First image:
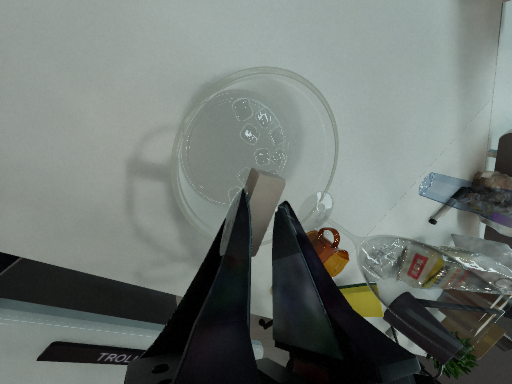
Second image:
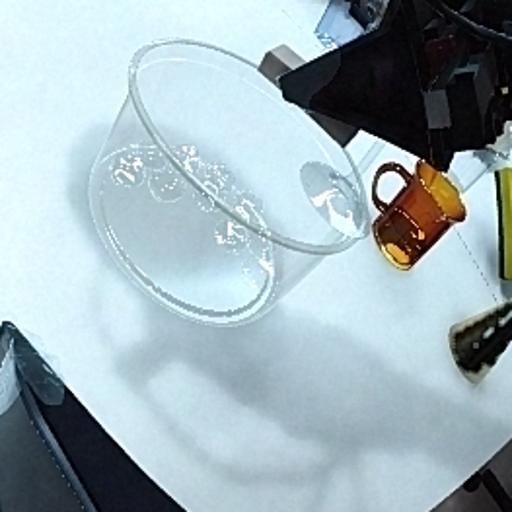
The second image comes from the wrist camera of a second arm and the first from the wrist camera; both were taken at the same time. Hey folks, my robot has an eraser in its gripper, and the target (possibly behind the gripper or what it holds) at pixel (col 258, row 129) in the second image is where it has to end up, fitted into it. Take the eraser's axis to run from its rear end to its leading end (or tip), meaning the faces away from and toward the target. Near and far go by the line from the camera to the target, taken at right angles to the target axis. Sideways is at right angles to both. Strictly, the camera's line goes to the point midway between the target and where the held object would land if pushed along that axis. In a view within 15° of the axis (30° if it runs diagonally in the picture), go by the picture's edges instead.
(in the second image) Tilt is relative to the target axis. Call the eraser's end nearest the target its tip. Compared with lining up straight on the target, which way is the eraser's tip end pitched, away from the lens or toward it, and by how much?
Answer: Away from the lens, 4°
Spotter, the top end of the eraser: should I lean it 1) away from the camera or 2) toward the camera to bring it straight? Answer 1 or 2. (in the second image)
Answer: 1
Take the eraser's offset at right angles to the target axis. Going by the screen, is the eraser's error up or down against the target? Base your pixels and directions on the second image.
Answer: The error is down on the screen.
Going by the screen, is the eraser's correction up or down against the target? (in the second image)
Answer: The correction is up on the screen.
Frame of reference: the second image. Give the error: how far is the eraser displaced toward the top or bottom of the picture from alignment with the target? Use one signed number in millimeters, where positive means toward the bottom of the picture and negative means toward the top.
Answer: +12.7 mm
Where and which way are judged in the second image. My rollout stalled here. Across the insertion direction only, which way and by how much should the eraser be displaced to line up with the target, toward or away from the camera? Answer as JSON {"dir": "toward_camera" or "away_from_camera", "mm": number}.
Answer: {"dir": "away_from_camera", "mm": 31.5}
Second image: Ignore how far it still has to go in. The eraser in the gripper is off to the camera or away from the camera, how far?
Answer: To the camera, 31.5 mm.
